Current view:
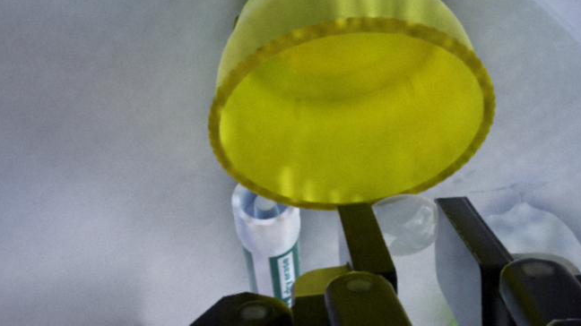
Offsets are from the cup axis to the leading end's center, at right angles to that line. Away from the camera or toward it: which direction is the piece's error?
Away from the camera.
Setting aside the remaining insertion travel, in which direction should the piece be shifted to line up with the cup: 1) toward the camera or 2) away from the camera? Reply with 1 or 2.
1
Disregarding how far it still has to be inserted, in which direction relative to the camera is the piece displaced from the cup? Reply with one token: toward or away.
away
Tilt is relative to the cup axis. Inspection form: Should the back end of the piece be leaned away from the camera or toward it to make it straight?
The back end should be leaned 4° away from the camera.
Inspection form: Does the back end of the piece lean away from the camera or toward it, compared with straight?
The back end leans 4° toward the camera.
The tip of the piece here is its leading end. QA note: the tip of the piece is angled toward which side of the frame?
Left
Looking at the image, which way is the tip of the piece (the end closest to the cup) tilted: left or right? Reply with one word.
left
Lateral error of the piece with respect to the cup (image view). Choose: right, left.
Right
